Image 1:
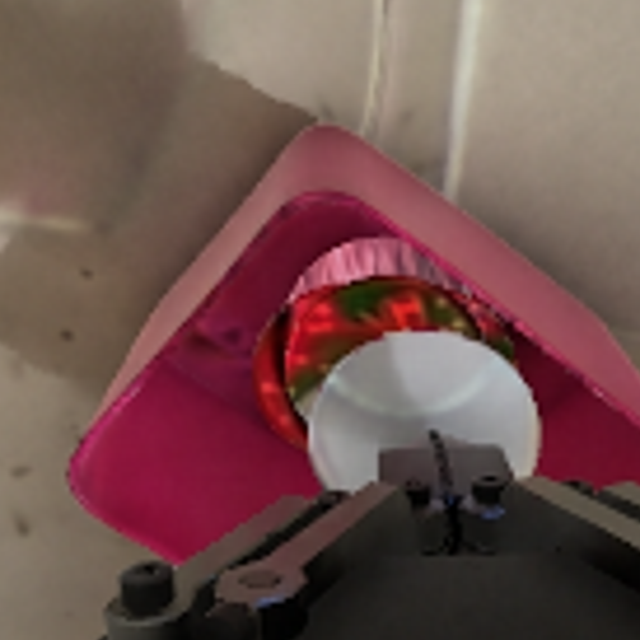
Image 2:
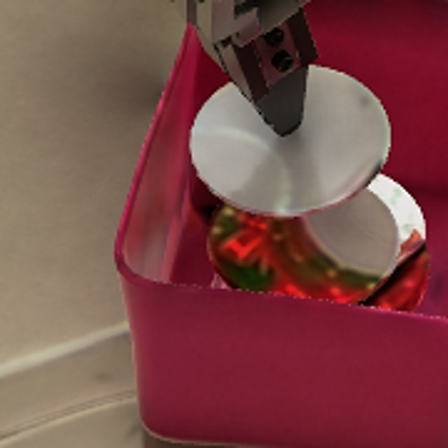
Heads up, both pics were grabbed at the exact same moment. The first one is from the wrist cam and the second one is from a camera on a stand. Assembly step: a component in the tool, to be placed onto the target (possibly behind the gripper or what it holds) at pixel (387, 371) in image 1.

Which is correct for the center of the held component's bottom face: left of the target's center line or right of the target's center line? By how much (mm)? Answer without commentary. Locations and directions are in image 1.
right, 7 mm
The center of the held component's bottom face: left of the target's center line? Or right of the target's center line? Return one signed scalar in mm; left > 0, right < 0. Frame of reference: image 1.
-7
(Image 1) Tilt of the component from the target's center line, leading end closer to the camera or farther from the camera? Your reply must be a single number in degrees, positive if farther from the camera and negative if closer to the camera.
8
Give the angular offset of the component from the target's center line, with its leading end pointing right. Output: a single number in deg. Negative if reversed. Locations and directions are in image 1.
1
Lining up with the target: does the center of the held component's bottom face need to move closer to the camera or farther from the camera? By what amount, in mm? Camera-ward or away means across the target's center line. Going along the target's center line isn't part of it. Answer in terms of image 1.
farther, 1 mm
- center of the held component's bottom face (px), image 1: (423, 435)
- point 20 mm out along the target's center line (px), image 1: (391, 416)
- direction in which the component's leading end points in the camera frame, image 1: [0.02, -0.25, 0.97]
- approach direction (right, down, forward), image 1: [-0.01, -0.38, 0.92]
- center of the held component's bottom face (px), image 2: (290, 141)
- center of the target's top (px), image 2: (304, 234)
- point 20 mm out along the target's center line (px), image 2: (307, 181)
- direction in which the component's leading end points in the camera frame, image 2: [-0.01, 0.68, 0.73]
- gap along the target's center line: 30 mm
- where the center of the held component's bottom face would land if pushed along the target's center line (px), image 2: (286, 221)
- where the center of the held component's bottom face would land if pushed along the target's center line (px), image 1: (413, 365)
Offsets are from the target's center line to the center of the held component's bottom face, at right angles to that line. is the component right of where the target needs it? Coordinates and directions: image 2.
no
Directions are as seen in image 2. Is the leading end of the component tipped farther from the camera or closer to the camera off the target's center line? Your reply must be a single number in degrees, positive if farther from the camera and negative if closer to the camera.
6
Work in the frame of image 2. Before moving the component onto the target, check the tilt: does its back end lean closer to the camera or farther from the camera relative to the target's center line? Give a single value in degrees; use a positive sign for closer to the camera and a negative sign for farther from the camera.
6
